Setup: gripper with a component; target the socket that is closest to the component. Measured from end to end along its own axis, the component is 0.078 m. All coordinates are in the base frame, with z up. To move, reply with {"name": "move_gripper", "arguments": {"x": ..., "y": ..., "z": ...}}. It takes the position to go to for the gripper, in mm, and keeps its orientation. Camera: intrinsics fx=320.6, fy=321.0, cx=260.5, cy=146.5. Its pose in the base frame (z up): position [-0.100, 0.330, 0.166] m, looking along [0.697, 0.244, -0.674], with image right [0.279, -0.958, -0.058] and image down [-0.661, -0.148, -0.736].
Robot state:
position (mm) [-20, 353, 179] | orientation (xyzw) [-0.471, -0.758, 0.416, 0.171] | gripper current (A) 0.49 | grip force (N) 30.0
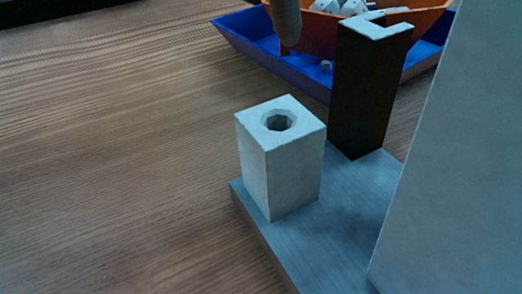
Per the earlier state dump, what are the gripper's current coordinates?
[-20, 353, 179]
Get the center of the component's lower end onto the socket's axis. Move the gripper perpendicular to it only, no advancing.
{"name": "move_gripper", "arguments": {"x": -20, "y": 357, "z": 179}}
